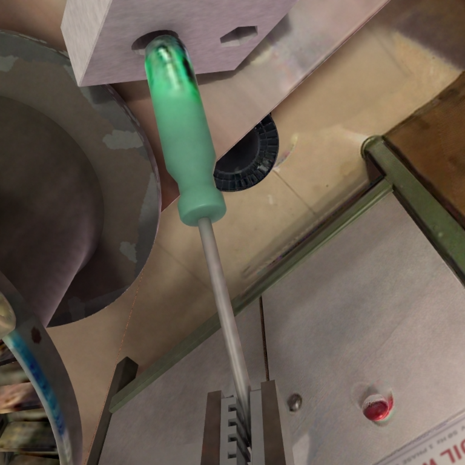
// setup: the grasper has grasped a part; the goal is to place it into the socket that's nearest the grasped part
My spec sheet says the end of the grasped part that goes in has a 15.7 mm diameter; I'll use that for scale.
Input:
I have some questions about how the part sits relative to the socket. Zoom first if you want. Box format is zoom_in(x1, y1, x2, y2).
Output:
zoom_in(90, 0, 320, 230)
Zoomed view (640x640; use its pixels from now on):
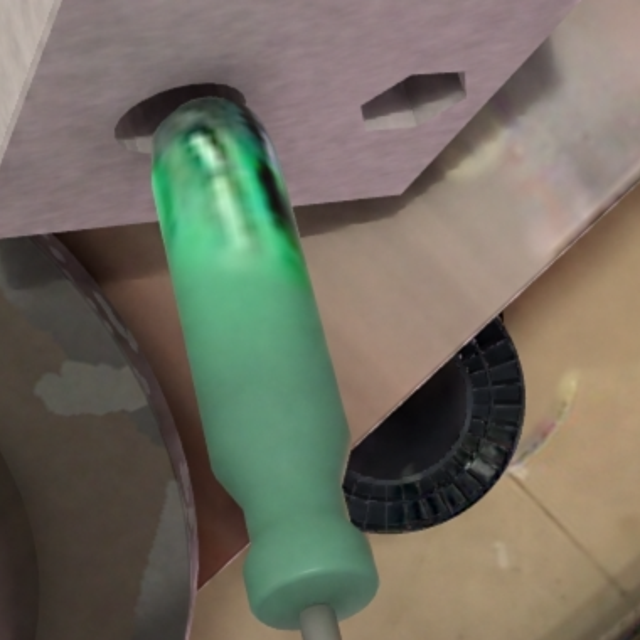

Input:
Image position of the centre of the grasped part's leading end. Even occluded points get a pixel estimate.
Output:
[205, 128]

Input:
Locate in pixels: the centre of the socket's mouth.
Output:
[180, 119]

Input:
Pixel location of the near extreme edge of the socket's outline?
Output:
[170, 88]

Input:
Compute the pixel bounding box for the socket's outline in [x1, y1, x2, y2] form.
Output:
[114, 82, 246, 153]

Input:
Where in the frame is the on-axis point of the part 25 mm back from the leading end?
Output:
[244, 292]

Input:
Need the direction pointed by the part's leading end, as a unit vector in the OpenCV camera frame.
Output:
[-0.23, -0.90, 0.38]

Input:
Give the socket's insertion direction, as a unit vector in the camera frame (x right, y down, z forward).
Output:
[-0.30, -0.95, 0.05]

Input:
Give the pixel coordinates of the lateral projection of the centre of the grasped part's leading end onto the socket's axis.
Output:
[188, 143]

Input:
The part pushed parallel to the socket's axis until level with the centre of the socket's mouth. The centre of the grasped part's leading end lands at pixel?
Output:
[197, 103]

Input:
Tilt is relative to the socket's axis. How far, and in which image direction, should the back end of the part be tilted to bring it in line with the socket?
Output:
3° to the right

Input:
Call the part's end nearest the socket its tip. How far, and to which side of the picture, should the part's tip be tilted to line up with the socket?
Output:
3° to the left

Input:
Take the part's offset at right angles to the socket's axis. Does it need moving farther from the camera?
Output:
Yes.

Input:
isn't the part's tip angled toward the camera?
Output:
no

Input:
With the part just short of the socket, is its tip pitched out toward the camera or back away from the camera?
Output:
Back away from the camera
